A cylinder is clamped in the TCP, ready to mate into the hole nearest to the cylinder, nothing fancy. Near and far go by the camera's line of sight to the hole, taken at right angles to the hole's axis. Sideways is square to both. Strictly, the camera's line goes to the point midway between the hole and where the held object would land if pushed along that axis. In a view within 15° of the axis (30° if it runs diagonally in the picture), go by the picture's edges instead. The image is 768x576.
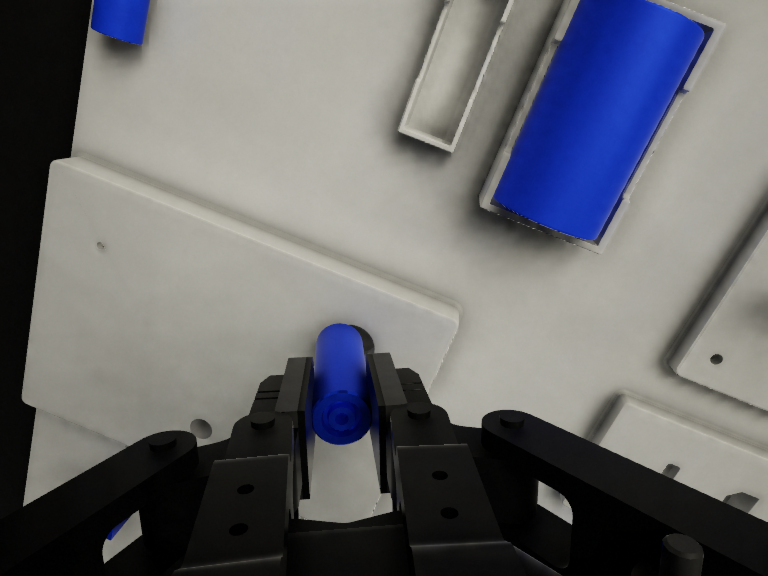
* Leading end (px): (339, 344)
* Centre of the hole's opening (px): (350, 347)
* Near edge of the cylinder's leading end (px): (348, 324)
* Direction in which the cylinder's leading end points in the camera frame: [-0.09, -0.29, 0.95]
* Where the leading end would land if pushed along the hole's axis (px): (341, 340)
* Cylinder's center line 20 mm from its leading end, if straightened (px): (324, 371)

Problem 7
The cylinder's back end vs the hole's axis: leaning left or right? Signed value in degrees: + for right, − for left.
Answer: 12

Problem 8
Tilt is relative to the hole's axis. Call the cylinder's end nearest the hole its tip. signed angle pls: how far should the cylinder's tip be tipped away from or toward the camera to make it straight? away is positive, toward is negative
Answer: -8°

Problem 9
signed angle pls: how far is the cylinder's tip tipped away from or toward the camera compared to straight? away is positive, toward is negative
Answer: +8°
